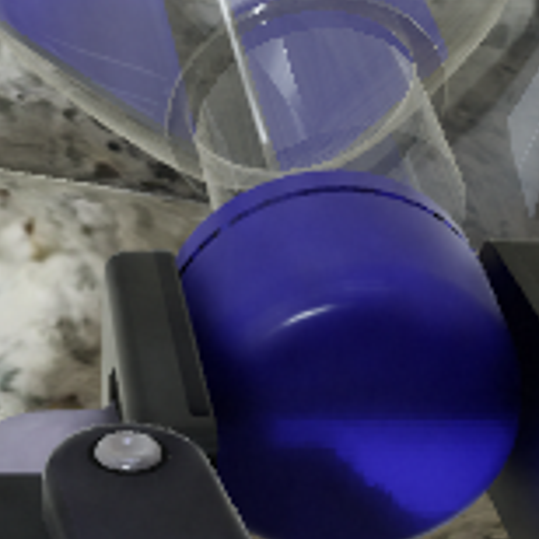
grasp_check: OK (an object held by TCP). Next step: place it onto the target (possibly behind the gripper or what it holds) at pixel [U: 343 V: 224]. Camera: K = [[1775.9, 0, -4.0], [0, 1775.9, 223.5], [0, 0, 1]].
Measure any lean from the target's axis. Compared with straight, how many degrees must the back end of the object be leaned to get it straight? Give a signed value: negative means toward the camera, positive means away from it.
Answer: +12°
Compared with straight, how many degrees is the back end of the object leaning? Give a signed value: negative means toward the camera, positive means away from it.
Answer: -12°
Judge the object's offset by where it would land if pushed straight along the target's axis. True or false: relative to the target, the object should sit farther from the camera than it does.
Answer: True
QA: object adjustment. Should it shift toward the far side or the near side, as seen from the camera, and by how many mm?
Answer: Far side, 6.2 mm
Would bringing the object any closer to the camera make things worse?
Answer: Yes
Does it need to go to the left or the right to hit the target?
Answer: right
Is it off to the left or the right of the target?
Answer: left
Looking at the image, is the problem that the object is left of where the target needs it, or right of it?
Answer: It's left of it.
